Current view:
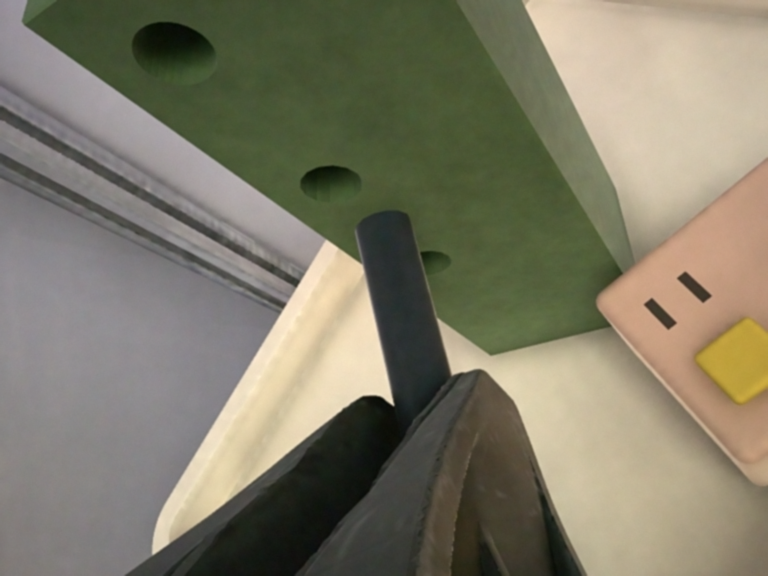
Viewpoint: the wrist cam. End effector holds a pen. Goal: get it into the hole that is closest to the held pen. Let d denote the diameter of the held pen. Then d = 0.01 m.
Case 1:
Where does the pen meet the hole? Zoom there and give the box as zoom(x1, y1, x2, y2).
zoom(130, 50, 530, 450)
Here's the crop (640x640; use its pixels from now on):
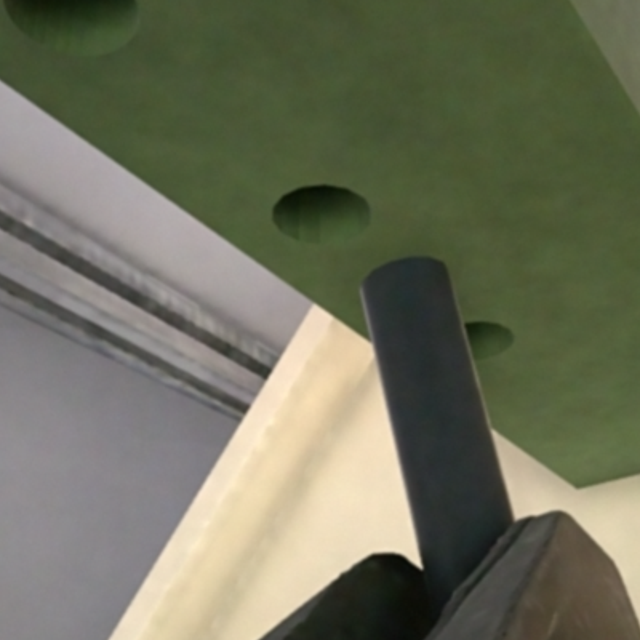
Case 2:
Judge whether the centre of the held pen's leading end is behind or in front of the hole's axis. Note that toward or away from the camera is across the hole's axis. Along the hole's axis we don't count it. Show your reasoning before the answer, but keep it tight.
Leading end at (404, 281), hole at (322, 215)
Gap along the axis ≈ 10.5 mm
Pushed straight in, it lands at (399, 202)
Its miss has a component of 10.6 px toward the viewer
Scale that way ≈ 5.22 px/mm
Offset = 10.6 / 5.22 = 2.0 mm
Answer: in front
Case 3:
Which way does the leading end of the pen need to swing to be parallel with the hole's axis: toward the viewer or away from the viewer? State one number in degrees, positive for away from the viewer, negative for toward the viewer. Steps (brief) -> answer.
If it were straight, the pen would be seen about 58° from end-on
It's seen about 61° from end-on
Its tail end leans 61 - 58 = 3° away from the viewer, so its leading end points toward the viewer
Answer: 3
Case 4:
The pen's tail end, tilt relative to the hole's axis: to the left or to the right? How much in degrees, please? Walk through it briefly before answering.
Leading end at (404, 281)
30 mm back along its center line: (469, 543)
If it were straight, that would be at (420, 545)
The difference has a component of 49.2 px to the right
At about 10.29 px/mm, that's 49.2 / 10.29 = 4.8 mm
Its tail end leans asin(4.8 / 30) = 9° that way, so its leading end points to the left
Answer: right, 9°
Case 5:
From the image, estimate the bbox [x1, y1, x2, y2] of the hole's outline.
[272, 185, 372, 243]
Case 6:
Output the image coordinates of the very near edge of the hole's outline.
(319, 184)
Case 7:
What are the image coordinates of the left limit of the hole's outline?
(271, 217)
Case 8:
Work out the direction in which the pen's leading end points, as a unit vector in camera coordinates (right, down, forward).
[-0.21, -0.89, 0.40]
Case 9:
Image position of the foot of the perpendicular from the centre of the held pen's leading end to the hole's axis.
(323, 293)
